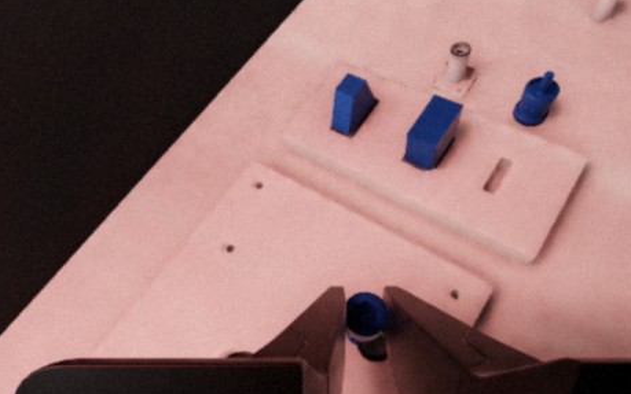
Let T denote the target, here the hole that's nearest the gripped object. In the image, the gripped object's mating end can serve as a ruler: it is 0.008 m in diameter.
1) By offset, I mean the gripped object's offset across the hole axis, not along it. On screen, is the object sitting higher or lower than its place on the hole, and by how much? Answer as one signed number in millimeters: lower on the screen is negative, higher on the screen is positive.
+3.0 mm
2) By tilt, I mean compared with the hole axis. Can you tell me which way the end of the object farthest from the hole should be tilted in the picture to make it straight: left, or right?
Left
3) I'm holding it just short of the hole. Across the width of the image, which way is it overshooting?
To the left.
